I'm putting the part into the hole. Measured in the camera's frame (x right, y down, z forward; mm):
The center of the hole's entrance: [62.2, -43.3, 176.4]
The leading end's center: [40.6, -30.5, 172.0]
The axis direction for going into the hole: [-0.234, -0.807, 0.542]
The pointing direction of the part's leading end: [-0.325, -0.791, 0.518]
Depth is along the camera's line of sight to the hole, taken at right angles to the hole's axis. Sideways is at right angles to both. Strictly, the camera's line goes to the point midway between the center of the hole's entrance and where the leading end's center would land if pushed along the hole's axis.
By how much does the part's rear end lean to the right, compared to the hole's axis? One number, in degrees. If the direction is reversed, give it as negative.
4

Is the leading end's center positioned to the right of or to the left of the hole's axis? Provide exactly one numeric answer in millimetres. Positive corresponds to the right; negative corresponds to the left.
-22

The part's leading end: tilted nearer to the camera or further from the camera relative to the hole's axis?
Nearer
